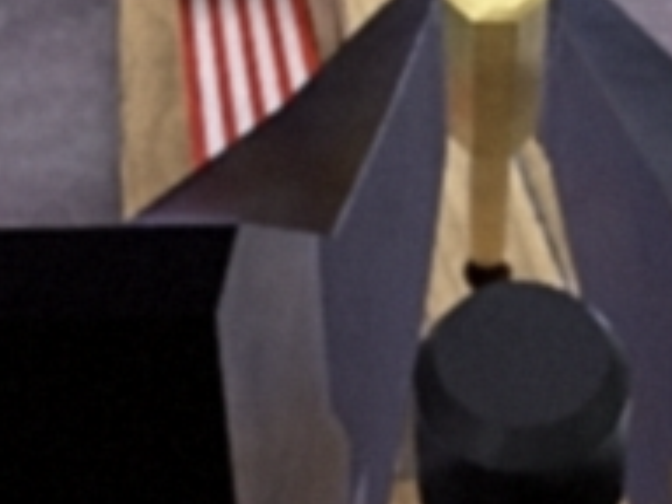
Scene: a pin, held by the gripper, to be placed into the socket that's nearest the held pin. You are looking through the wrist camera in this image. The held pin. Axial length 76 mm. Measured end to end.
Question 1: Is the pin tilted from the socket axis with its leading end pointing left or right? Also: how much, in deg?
0°
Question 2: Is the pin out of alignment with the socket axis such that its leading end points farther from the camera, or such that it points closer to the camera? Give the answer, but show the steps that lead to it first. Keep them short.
If it were straight, the pin would be seen about 37° from end-on
It's seen about 22° from end-on
Its top leans 37 - 22 = 15° closer to the camera, so its leading end points farther from the camera
Answer: farther
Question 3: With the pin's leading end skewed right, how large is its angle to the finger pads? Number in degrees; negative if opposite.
0
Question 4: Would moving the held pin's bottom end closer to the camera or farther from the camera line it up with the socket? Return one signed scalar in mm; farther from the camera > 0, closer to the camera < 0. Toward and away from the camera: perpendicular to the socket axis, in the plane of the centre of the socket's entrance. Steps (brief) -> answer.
Leading end at [487, 250], socket at [487, 272]
Gap along the axis ≈ 5.3 mm
Pushed straight in, it lands at [486, 272]
Its miss has a component of 0.3 px farther from the camera
Scale that way ≈ 5.61 px/mm
Offset = 0.3 / 5.61 = 0.1 mm
Answer: -0.1
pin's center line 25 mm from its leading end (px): [489, 178]
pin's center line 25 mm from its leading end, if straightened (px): [490, 138]
